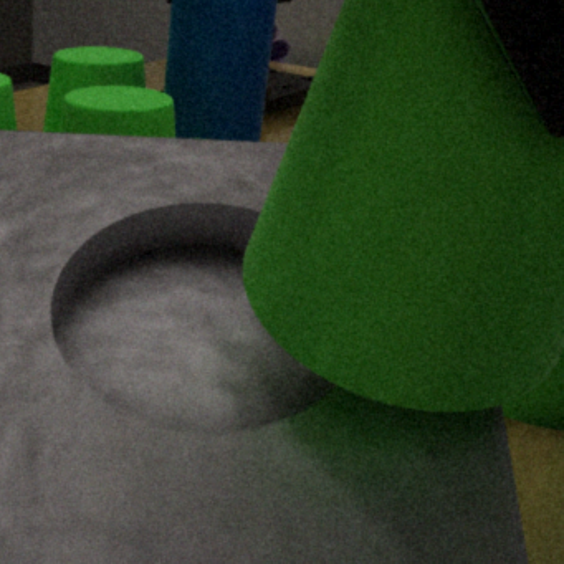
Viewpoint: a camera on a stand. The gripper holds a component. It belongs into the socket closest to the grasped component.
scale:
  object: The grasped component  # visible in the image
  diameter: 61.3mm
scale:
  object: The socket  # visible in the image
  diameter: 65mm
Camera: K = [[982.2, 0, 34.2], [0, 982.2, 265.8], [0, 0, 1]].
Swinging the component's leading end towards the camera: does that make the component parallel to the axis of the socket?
no

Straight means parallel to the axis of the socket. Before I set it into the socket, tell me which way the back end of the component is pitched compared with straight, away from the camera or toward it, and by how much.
Away from the camera by 5°

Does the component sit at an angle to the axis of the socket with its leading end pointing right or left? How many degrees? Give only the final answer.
left, 6°

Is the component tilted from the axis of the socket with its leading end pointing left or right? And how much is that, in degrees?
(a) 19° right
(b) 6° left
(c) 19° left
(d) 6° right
b
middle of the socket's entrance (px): [202, 305]
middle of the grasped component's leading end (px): [398, 291]
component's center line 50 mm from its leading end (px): [483, 71]
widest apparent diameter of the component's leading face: 331 px
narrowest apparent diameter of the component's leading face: 201 px
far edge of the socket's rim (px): [226, 204]
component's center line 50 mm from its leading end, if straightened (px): [451, 81]
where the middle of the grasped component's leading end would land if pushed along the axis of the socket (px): [389, 323]
